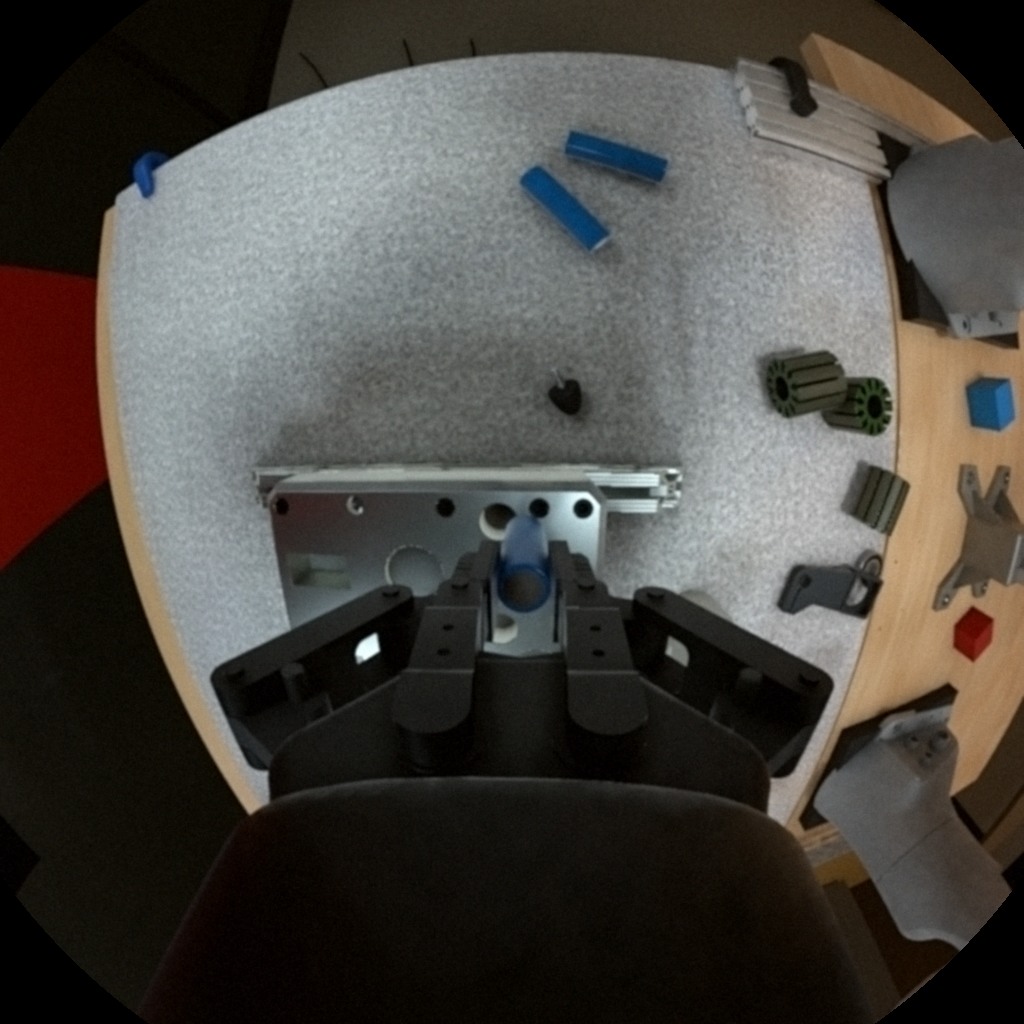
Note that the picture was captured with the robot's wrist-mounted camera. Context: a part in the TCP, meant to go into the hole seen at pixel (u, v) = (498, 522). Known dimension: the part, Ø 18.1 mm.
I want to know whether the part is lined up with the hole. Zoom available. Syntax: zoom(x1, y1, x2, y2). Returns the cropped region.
zoom(450, 440, 620, 610)
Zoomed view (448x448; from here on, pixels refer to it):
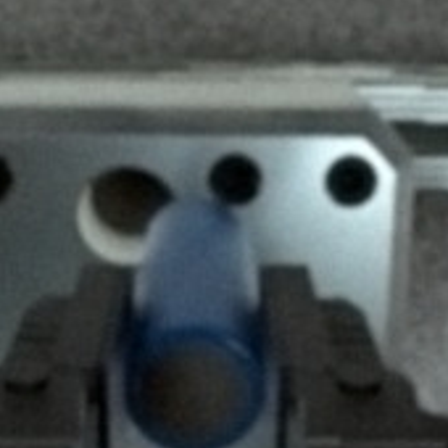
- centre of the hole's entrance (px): (127,216)
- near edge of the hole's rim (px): (133,167)
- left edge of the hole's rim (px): (77,210)
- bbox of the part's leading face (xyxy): [146, 195, 248, 293]
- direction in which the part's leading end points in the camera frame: [0.04, -0.24, 0.97]
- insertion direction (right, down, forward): [0.03, -0.26, 0.97]
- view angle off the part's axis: 17°
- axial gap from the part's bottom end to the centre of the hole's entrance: 8 mm
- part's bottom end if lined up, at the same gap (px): (124,228)
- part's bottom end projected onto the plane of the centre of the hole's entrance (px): (197,232)
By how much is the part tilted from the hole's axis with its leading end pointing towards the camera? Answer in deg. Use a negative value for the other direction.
-1
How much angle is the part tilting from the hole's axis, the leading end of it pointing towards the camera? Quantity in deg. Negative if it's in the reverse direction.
-1
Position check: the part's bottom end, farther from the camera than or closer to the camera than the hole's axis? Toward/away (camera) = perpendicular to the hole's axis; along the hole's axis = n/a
farther
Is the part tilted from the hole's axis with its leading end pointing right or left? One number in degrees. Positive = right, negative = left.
0
